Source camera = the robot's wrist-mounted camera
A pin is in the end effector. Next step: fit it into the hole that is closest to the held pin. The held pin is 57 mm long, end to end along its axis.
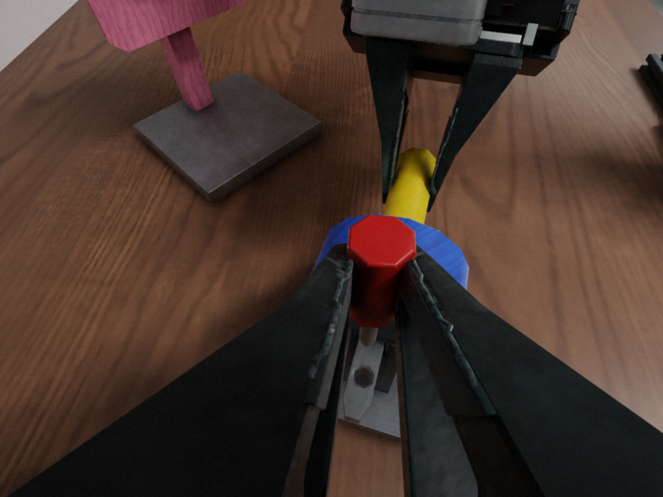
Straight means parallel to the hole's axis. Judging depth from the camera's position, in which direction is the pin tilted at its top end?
Away from the camera's position
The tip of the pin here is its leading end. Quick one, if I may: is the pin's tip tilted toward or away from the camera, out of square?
Toward
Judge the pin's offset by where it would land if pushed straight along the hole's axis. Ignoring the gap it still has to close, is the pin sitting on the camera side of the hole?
No
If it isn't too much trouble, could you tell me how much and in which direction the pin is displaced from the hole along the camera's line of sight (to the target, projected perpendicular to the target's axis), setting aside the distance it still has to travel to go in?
2.8 mm away from the camera
